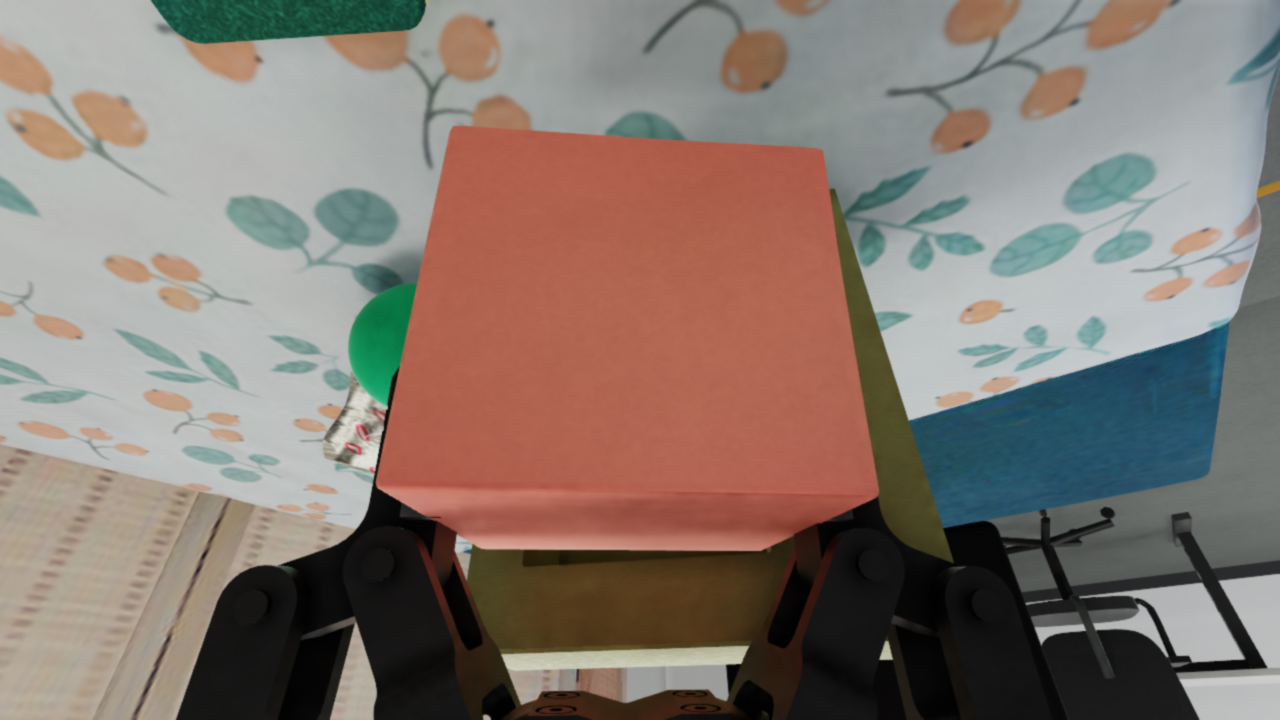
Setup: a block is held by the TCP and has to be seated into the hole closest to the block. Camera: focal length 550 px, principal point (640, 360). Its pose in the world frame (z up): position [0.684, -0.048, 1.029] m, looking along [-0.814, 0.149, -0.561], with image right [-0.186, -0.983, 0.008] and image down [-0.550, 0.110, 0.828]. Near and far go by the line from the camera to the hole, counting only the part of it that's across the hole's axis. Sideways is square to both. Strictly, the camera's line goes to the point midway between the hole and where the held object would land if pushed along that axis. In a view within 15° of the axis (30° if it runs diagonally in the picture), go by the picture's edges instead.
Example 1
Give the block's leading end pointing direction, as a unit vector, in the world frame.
[-0.95, 0.26, -0.15]
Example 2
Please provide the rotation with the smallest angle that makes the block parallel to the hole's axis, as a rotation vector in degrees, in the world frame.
[0, 9, 15]
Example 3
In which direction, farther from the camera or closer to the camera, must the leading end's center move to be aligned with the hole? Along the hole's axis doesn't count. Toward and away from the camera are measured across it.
Farther
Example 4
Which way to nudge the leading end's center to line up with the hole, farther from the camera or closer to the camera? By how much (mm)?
3.6 mm farther
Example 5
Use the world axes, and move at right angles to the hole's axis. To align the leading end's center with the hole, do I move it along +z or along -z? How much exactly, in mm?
3.8 mm -z
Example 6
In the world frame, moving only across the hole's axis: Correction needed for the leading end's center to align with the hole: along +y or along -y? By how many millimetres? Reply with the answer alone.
0.3 mm +y
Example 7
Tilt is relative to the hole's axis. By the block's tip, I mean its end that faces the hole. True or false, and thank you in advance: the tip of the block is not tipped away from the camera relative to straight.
False
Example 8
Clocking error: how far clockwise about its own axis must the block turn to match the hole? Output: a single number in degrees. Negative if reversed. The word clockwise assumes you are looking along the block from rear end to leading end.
-1
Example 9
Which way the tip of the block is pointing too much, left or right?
It points too much to the left.
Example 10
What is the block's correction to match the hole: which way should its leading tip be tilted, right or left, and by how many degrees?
Right, 11 degrees
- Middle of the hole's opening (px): (641, 449)
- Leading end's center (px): (624, 421)
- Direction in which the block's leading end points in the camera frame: [-0.08, 0.43, 0.90]
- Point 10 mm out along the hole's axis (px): (635, 436)
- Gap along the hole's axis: 26.8 mm
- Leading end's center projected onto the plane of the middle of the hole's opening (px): (642, 460)
